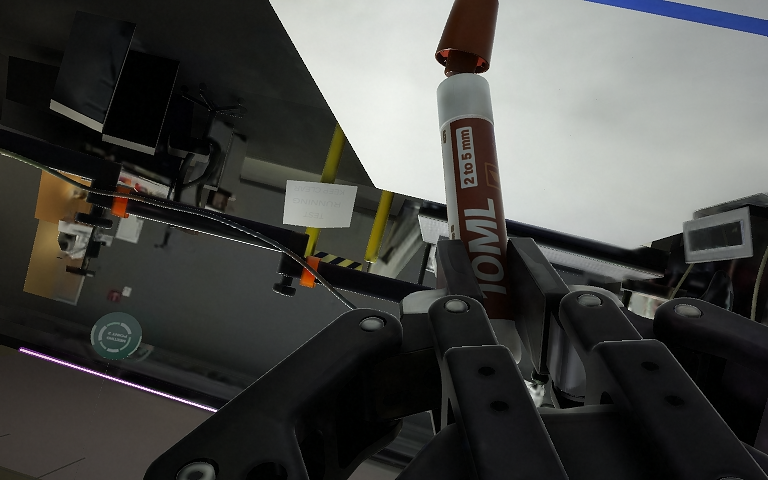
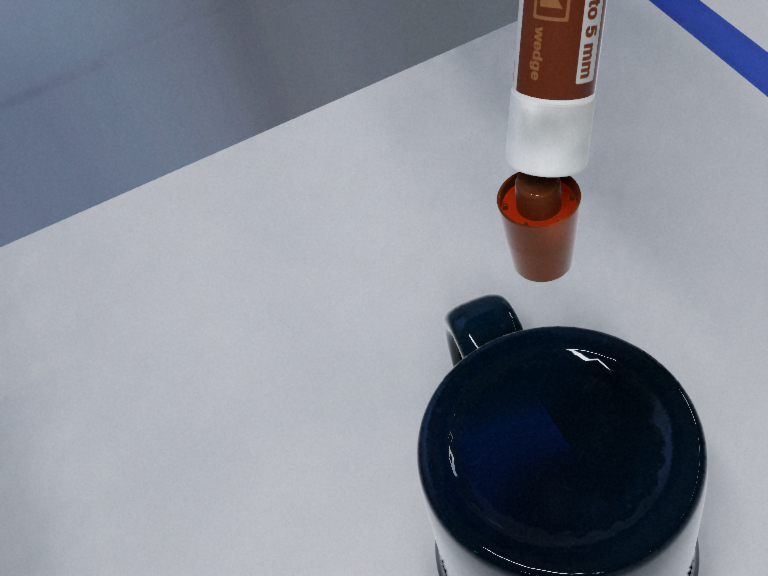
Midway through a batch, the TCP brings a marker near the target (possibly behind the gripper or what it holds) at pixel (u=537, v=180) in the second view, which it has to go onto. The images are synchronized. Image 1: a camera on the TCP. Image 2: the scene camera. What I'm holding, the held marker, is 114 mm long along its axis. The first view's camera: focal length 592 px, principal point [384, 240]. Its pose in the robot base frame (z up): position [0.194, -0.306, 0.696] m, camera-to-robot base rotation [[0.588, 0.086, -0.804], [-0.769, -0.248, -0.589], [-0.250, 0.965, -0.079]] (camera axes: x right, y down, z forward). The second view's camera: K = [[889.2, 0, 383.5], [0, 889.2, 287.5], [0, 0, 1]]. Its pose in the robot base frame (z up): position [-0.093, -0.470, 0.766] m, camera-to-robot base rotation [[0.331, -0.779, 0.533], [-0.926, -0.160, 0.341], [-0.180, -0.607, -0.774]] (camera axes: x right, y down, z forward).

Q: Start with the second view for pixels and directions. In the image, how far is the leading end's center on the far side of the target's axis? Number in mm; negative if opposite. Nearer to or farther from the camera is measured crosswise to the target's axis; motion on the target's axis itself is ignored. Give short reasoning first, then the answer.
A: The second view: leading end at [545, 161], target at [537, 180]
The first view: leading end at [462, 89], target at [458, 77]
Let g be the gap along the axis, d the offset away from the second view's camera, and s the offset to the right in the second view
s ≈ 2.1 mm
In the second view it looks 3.8 mm out along the axis: 0.7 g + 0.72 d - 0.01 s = 3.8
In the first view it looks 3.5 mm out along the axis: 0.93 g - 0.33 d + 0.14 s = 3.5
Solving: g = 4.0 mm, d = 1.5 mm
Answer: 1.5
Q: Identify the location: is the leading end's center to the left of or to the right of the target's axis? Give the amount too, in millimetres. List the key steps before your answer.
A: Leading end at [545, 161], target at [537, 180]
Gap along the axis ≈ 3.9 mm
Pushed straight on, it lands at [546, 174]
Its miss has a component of 9.5 px to the right
Scale that way ≈ 4.55 px/mm
Offset = 9.5 / 4.55 = 2.1 mm
Answer: 2.1 mm right
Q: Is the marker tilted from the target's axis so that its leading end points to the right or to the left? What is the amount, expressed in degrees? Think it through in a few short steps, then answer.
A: Leading end at [545, 161]
30 mm back along its center line: [560, 24]
If it were straight, that would be at [539, 51]
The difference has a component of 23.0 px to the right
At about 5.14 px/mm, that's 23.0 / 5.14 = 4.5 mm
Its tail end leans asin(4.5 / 30) = 9° that way, so its leading end points to the left
Answer: 9° left
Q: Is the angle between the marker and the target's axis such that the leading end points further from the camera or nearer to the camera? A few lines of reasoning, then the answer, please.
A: If it were straight, the marker would be seen about 45° from end-on
It's seen about 68° from end-on
Its tail end leans 68 - 45 = 23° further from the camera, so its leading end points nearer to the camera
Answer: Nearer
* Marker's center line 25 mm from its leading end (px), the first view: [469, 154]
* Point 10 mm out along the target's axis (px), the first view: [450, 105]
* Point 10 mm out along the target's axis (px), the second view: [535, 147]
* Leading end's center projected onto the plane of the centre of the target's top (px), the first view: [465, 78]
